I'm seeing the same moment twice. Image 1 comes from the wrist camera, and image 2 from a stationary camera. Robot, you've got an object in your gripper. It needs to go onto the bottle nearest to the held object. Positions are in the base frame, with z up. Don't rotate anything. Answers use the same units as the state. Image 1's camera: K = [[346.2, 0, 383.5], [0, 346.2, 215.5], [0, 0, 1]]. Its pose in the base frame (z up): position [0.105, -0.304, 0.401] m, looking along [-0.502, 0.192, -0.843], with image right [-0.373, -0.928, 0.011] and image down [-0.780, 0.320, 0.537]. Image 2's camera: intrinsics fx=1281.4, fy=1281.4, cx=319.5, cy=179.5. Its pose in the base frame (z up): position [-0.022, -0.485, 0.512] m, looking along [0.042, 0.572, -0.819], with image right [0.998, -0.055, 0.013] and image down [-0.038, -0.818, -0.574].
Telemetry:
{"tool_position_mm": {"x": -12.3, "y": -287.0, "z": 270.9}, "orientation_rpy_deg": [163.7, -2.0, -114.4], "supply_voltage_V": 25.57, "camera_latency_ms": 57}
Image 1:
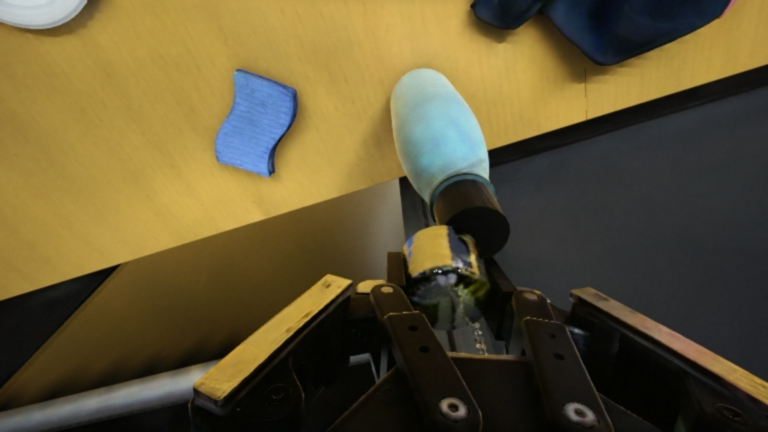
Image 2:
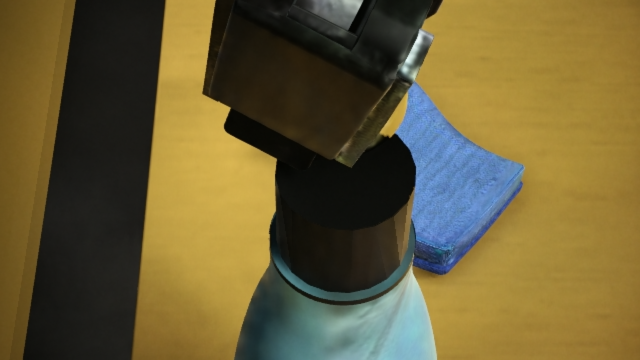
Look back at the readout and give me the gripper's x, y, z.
{"x": -12.3, "y": -287.0, "z": 270.9}
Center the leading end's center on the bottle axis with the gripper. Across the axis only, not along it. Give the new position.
{"x": -8.9, "y": -306.1, "z": 270.9}
